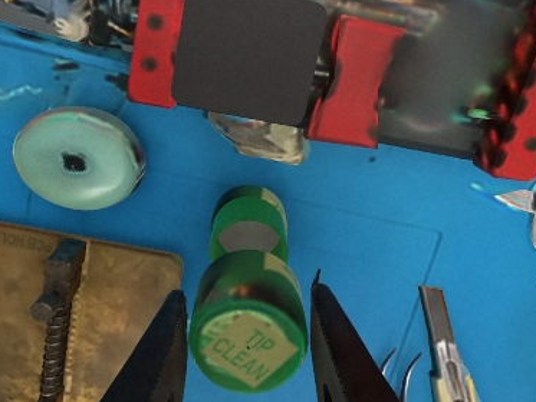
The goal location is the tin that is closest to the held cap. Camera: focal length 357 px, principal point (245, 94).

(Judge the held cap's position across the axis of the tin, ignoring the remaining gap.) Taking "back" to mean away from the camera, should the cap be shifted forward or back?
forward
